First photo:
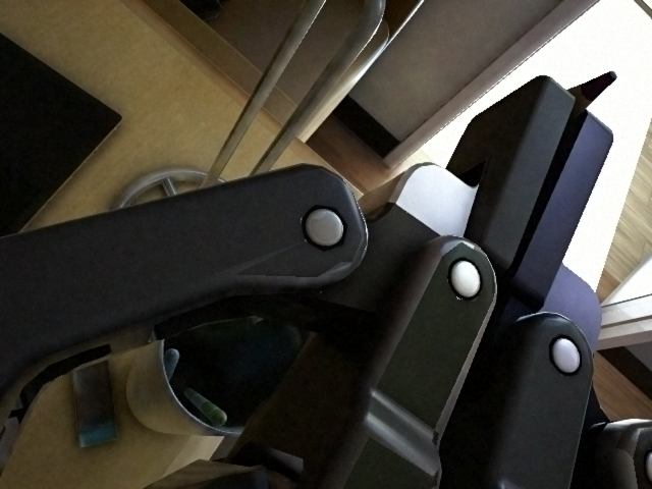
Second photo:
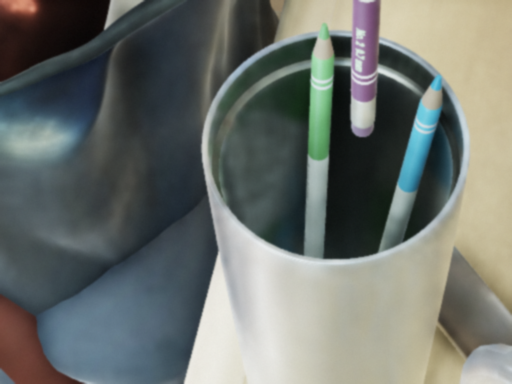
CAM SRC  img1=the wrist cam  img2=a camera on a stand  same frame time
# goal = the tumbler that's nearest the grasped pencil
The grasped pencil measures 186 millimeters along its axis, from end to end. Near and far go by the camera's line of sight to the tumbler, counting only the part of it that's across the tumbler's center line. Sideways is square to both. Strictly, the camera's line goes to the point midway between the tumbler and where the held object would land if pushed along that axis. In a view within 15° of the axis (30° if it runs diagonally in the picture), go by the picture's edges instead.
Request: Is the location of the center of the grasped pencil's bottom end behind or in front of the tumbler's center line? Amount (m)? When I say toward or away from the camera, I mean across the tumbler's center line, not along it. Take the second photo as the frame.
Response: 0.008 m in front
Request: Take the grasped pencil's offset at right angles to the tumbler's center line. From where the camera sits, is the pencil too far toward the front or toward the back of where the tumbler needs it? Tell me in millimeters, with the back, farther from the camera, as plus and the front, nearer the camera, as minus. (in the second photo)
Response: -8 mm
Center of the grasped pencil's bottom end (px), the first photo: (251, 317)
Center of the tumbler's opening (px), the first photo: (243, 349)
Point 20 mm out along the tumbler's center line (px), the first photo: (256, 343)
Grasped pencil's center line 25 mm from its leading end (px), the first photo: (270, 305)
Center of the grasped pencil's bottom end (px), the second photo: (362, 129)
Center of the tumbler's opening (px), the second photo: (335, 142)
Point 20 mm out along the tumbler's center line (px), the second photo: (335, 108)
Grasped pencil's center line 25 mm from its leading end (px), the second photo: (363, 83)
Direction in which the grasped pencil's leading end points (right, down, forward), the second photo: [0.04, 0.45, 0.89]
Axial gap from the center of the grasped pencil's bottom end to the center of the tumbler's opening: 0.024 m
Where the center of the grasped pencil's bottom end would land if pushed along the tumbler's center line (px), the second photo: (361, 168)
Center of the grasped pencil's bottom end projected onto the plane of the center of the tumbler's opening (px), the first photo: (237, 327)
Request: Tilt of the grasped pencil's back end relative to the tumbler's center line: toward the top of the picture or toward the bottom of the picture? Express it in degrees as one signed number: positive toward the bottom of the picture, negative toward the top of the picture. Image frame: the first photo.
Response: 0
